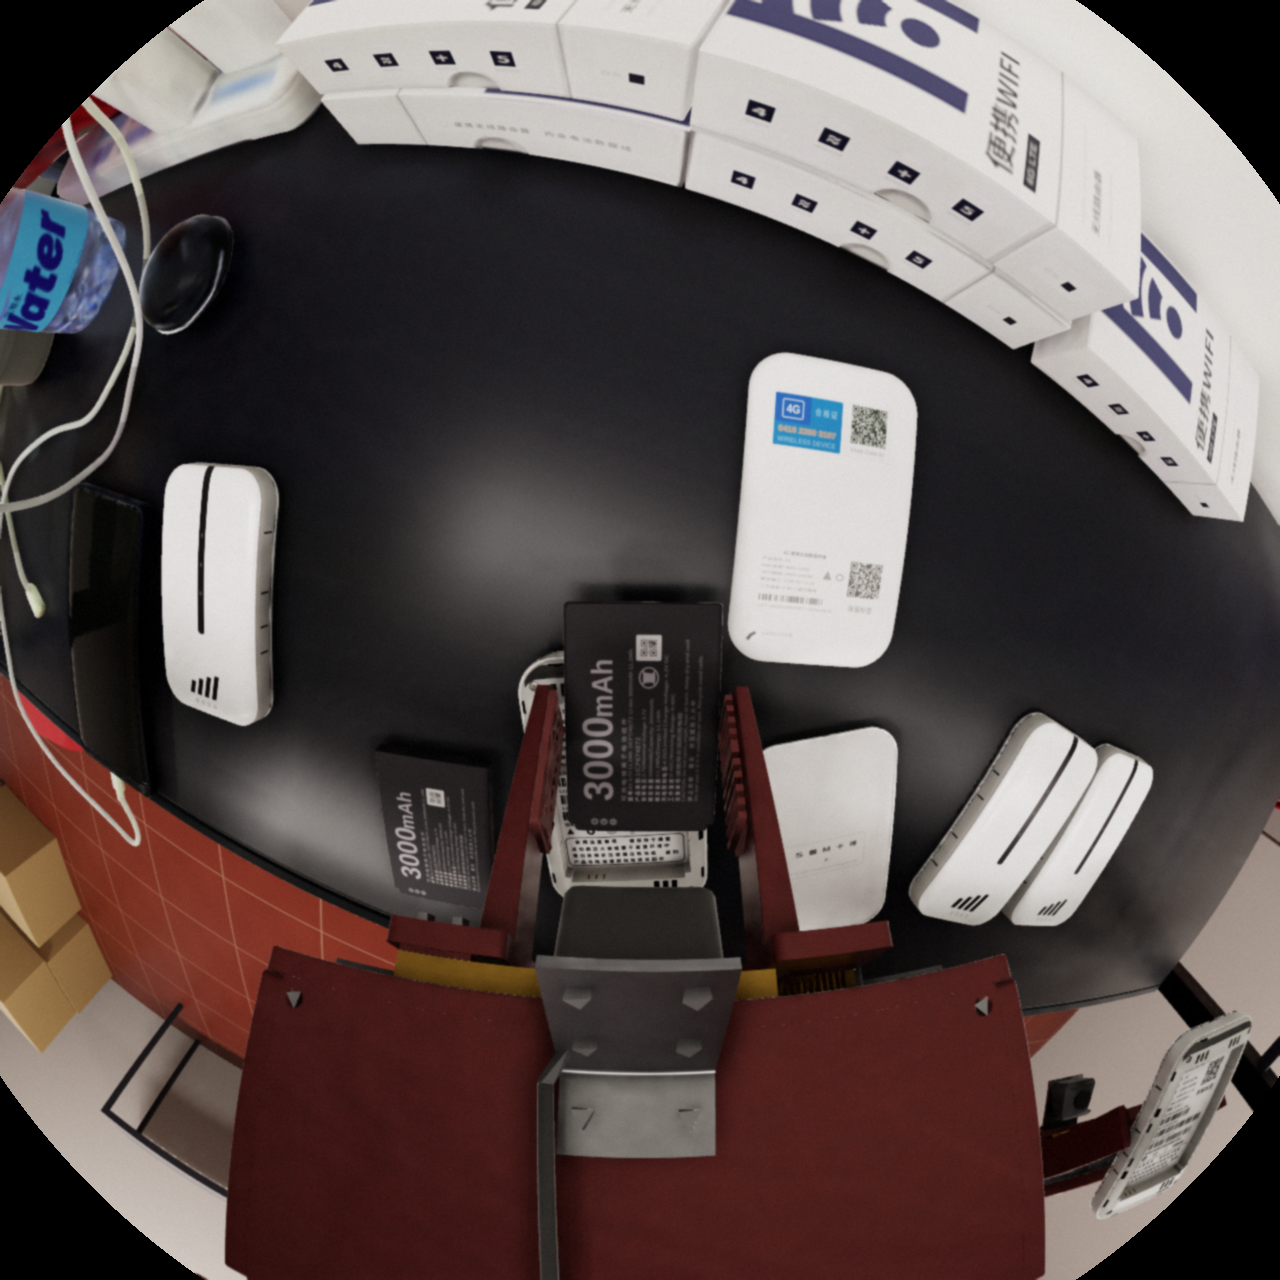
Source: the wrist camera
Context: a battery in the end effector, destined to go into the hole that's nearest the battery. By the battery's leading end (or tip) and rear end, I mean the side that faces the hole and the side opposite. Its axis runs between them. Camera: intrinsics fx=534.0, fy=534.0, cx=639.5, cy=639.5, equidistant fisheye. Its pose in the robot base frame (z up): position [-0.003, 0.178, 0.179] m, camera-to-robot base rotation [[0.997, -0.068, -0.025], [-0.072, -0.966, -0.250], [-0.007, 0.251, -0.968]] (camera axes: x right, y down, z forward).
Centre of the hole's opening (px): [619, 798]
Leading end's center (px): [642, 718]
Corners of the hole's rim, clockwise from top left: [534, 701], [684, 692], [692, 876], [565, 882]
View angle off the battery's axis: 15.6°
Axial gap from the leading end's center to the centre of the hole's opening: 6 mm
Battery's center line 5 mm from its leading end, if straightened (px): [642, 725]
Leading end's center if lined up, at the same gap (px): [618, 806]
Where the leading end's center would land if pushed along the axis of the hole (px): [642, 712]

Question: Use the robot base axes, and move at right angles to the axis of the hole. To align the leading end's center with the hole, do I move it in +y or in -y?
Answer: -y

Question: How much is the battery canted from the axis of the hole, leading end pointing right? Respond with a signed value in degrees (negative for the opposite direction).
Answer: -0.1

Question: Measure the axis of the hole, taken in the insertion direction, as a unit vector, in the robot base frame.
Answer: [0.00, 0.00, -1.00]

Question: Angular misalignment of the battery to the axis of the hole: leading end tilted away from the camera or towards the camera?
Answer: Away

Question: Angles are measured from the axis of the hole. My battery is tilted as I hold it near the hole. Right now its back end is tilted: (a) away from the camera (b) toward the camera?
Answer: b

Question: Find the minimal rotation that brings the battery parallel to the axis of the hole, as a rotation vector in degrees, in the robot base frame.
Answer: [7, -1, 0]

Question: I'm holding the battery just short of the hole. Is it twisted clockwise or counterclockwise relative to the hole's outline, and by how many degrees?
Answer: Clockwise, 4.6 degrees.

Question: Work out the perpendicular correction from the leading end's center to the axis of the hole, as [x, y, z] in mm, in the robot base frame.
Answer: [-10.5, -32.9, 0.0]

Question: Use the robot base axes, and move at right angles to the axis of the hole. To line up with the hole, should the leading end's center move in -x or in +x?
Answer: -x

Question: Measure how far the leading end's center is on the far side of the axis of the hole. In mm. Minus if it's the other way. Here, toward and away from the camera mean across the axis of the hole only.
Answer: -34

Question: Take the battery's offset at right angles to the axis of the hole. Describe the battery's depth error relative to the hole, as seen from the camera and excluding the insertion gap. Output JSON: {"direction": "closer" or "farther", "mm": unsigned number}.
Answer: {"direction": "closer", "mm": 34}
